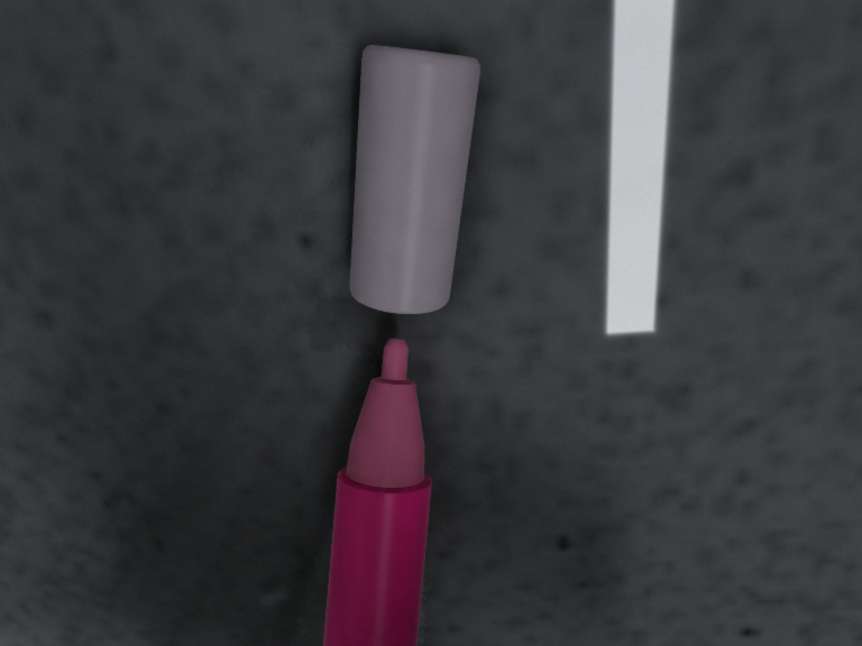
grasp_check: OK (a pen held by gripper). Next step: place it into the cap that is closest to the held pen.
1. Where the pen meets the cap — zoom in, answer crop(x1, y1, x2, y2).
crop(270, 250, 530, 510)
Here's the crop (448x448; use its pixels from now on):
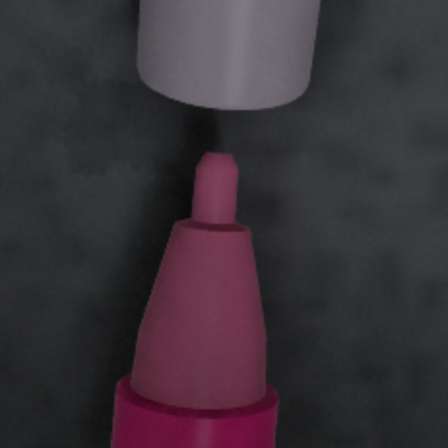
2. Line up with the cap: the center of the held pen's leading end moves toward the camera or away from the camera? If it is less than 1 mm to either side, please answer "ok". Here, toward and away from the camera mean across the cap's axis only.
away
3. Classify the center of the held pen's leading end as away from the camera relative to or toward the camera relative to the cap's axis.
toward
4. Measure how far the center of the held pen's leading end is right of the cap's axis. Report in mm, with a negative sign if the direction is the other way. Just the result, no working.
0.3
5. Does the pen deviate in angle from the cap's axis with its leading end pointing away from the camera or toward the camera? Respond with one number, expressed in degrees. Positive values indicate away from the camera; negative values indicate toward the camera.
23
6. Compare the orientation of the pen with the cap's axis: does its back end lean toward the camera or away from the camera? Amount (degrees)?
toward, 23°
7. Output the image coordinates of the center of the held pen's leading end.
(218, 153)
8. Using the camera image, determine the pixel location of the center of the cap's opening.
(223, 74)
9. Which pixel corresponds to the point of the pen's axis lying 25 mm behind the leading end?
(196, 411)
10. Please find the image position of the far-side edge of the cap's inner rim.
(226, 48)
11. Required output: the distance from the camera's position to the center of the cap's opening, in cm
9.1 cm
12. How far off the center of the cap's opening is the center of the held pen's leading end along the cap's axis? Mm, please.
7.2 mm
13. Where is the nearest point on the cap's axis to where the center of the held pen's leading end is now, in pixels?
(217, 143)
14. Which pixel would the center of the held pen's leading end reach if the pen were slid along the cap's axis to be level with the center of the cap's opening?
(225, 83)
